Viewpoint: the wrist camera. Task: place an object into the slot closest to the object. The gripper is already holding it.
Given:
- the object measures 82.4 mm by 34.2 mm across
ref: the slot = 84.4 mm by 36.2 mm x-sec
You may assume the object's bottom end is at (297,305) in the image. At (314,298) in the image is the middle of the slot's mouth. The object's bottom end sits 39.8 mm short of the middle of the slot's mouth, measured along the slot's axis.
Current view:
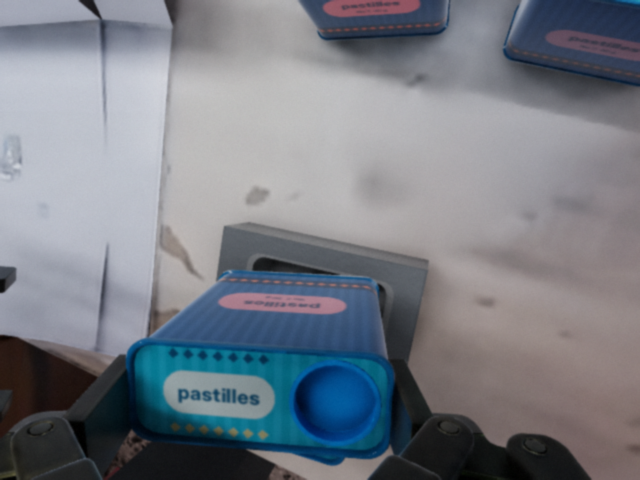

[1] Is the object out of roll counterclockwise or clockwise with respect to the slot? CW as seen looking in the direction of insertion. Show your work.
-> Across its leading end, its midline runs from (219,300) to (378,309)
Matched to the slot, that would run from (219,290) to (376,320)
So it's rolled about 8° counterclockwise
=> counterclockwise
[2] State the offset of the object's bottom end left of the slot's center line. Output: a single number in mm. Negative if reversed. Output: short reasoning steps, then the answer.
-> Leading end at (297,305), slot at (314,298)
Gap along the axis ≈ 39.8 mm
Pushed straight in, it lands at (317,288)
Its miss has a component of 3.1 px right
Scale that way ≈ 1.6 px/mm
Offset = 3.1 / 1.6 = 1.9 mm
=> -1.9
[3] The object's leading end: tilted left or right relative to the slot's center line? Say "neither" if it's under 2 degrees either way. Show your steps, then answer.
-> Leading end at (297,305)
50 mm back along its center line: (280,344)
If it were straight, that would be at (260,335)
The difference has a component of 19.6 px right
At about 2.35 px/mm, that's 19.6 / 2.35 = 8.3 mm
Its tail end leans asin(8.3 / 50) = 10° that way, so its leading end points left
=> left
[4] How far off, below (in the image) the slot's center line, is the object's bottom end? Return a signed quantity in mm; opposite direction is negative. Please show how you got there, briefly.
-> Leading end at (297,305), slot at (314,298)
Gap along the axis ≈ 39.8 mm
Pushed straight in, it lands at (317,288)
Its miss has a component of 9.8 px up in the image
Scale that way ≈ 1.63 px/mm
Offset = 9.8 / 1.63 = 6.0 mm
=> -6.0
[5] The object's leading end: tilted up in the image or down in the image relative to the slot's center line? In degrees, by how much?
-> up, 3 degrees
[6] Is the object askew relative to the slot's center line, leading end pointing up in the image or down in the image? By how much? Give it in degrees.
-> up, 3 degrees
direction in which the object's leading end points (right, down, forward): [0.08, -0.16, 0.98]
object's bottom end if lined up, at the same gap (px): (293,316)
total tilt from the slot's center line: 10 degrees
